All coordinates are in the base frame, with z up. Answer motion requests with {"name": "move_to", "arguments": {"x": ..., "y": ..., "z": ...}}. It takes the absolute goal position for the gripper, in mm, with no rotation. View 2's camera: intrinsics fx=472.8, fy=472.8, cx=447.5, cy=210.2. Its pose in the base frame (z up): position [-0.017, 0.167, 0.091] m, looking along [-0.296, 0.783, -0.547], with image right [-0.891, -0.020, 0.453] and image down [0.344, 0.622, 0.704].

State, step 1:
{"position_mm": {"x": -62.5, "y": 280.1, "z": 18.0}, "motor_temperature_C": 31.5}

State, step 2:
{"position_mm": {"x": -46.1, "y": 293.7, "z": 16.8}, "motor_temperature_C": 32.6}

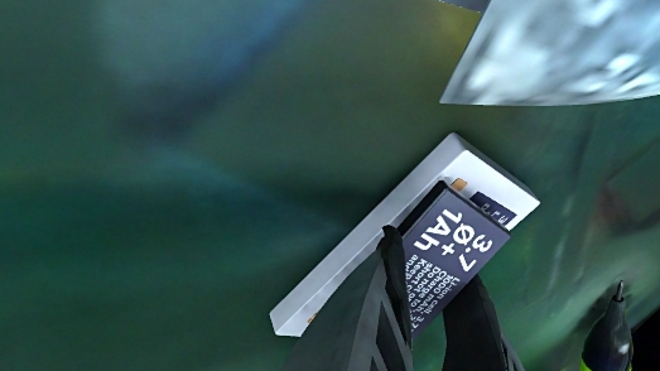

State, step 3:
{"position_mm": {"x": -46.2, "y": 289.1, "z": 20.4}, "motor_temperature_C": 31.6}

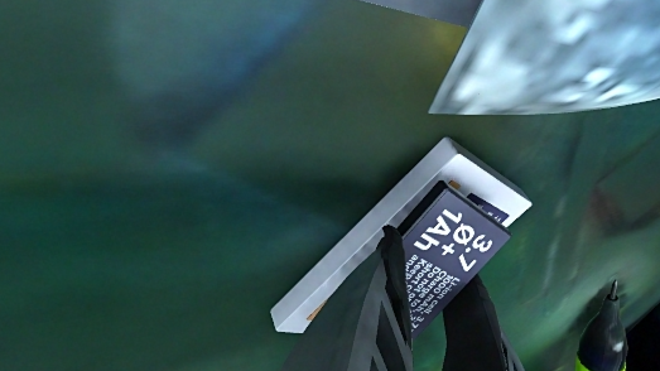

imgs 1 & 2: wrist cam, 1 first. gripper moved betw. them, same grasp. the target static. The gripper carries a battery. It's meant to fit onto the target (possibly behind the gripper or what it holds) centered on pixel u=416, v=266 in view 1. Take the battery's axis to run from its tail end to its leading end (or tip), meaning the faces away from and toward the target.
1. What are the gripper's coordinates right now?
{"x": -46.2, "y": 289.1, "z": 20.4}
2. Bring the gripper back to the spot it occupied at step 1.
{"name": "move_to", "arguments": {"x": -62.5, "y": 280.1, "z": 18.0}}
